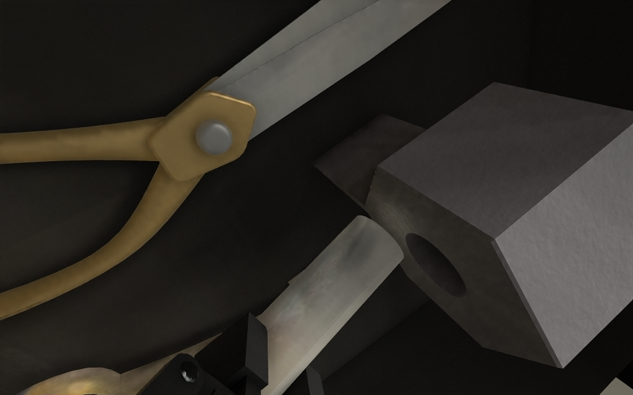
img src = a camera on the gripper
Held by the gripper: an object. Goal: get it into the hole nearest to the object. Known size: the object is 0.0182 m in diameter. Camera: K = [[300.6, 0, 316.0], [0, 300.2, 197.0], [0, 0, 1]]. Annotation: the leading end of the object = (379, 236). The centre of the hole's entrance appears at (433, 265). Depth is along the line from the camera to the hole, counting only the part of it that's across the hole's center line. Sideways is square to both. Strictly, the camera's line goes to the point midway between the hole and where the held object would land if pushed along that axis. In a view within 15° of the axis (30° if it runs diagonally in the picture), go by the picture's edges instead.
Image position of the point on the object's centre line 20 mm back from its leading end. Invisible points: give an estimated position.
(333, 286)
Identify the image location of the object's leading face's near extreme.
(384, 229)
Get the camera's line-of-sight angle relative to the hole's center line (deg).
71
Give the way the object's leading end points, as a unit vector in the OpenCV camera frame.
[0.70, -0.68, 0.21]
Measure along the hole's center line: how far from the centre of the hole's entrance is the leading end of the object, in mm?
5 mm
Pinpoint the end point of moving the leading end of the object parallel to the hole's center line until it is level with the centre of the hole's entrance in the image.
(392, 226)
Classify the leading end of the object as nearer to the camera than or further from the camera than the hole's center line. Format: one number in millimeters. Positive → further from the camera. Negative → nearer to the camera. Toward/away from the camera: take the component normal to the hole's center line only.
+6
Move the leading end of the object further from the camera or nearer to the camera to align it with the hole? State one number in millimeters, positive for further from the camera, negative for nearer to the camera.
-6
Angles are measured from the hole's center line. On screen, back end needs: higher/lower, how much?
Higher, 9°
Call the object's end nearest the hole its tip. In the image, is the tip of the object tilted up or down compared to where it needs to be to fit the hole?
up
